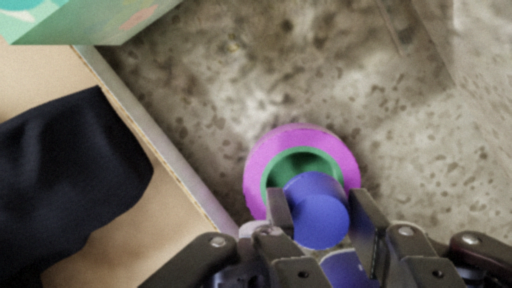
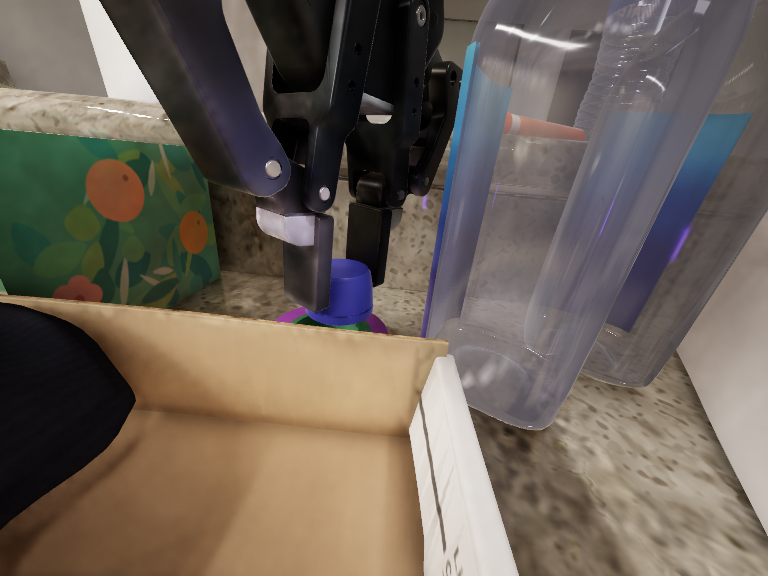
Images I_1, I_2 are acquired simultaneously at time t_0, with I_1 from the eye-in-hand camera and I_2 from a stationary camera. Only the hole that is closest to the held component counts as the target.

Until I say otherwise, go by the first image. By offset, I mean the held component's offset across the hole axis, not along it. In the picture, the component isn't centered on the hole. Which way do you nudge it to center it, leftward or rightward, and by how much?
Leftward, 2.1 mm
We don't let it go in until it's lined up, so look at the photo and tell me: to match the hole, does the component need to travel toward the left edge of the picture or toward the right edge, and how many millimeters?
Toward the left edge, 2.1 mm
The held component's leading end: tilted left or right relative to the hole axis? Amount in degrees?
right, 0.1°
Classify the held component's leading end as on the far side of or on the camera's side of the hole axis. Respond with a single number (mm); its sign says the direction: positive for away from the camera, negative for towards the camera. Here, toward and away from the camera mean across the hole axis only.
4.4
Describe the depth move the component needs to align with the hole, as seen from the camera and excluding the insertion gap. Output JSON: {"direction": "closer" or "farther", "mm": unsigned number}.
{"direction": "closer", "mm": 4.4}
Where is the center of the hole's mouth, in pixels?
(302, 186)
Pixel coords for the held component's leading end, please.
(312, 202)
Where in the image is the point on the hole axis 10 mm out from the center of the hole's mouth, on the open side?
(304, 194)
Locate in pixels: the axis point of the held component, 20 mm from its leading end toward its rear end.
(318, 221)
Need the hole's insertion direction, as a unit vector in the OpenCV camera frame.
[0.00, -0.25, 0.97]
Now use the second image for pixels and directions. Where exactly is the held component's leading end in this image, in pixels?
(339, 309)
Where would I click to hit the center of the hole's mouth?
(329, 330)
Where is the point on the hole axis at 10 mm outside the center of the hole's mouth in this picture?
(329, 312)
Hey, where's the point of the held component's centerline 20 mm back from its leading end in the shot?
(340, 270)
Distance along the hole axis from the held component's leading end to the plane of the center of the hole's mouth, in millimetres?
11.8 mm
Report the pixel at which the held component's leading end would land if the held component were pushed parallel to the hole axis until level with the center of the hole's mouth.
(339, 330)
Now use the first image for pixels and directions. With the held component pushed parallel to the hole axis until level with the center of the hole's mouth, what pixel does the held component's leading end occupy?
(308, 193)
